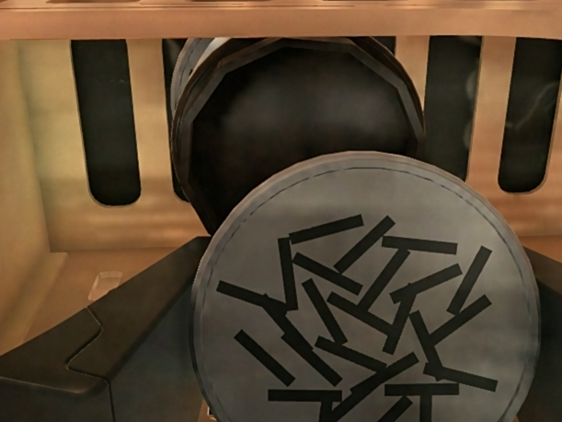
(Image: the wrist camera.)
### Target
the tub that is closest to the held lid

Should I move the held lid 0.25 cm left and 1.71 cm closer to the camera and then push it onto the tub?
No. Tilt the held lid's rear end 19 deg farther from the camera, pivoting on its leading end. Then make that move, and push it straight on.
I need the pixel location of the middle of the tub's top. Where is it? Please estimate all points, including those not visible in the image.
[302, 162]
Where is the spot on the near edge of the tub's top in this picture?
[270, 40]
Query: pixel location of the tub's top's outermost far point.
[330, 266]
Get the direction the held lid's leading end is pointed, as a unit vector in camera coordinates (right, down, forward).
[0.01, -0.05, 1.00]
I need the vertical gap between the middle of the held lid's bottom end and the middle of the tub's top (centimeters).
2.03
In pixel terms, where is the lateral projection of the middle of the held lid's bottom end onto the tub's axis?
[315, 216]
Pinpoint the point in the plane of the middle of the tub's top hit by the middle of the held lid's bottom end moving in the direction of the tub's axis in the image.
[339, 244]
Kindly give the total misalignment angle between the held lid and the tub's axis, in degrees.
19
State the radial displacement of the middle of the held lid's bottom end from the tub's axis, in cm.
1.73
